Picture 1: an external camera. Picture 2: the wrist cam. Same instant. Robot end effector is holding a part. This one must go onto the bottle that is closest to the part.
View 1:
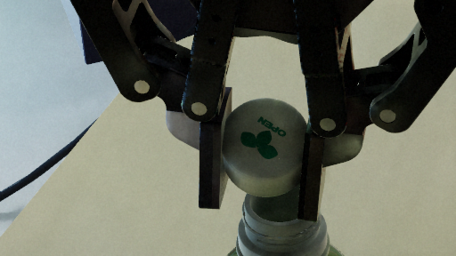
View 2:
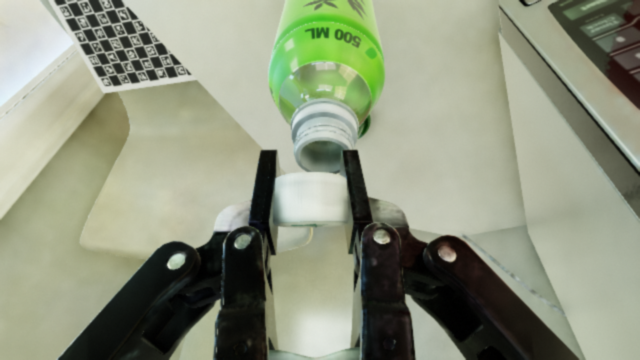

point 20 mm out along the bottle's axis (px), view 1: (278, 157)
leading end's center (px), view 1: (267, 157)
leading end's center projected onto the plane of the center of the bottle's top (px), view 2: (312, 151)
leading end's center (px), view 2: (310, 180)
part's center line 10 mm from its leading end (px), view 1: (265, 145)
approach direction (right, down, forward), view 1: [0.06, 0.75, 0.66]
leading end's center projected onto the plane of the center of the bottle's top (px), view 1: (269, 191)

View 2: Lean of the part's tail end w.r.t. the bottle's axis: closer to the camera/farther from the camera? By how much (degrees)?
25° farther

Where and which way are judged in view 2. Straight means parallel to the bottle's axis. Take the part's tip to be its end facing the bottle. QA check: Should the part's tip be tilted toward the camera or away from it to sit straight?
The tip should be tilted 25° away from the camera.
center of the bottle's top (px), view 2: (323, 158)
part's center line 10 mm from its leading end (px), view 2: (310, 206)
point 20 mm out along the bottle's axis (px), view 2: (322, 195)
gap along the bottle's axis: 15.9 mm

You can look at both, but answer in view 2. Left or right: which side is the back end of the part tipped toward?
Right

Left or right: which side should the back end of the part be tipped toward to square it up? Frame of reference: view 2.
Left

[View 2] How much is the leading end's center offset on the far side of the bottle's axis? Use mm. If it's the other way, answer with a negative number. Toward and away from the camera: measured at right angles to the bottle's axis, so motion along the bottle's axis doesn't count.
-3.7

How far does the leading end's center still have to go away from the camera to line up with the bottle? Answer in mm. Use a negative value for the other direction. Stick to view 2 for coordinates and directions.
3.7
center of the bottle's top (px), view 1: (281, 200)
